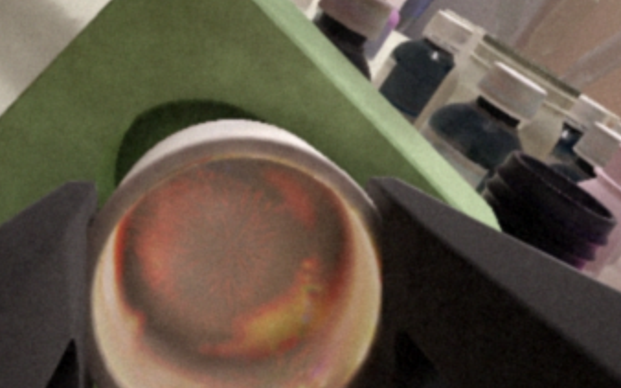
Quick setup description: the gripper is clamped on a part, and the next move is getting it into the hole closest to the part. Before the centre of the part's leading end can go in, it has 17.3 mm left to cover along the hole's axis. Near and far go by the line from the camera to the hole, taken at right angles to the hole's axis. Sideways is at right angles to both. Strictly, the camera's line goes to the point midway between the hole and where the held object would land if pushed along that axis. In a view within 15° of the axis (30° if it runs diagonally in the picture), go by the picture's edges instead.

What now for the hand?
Swing the part's back end 9° to the left and 11° away from the viewer, pivoting on its leading end. Move the part 5.2 mm to the left and 6.5 mm away from the viewer. Then push it straight in.
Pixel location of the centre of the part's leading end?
(231, 242)
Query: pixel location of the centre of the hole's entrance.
(200, 210)
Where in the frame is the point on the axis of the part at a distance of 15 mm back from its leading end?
(238, 296)
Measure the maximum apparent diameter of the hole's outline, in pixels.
229 px
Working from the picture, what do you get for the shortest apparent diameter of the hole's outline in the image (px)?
211 px
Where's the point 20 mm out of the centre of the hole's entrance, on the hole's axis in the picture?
(159, 279)
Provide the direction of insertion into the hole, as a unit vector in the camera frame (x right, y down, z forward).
[0.15, -0.15, 0.98]
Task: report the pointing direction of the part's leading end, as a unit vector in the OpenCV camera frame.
[-0.08, -0.05, 1.00]
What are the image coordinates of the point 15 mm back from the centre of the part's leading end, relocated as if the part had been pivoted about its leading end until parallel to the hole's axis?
(201, 312)
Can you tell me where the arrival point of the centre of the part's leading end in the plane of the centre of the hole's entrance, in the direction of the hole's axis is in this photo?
(255, 188)
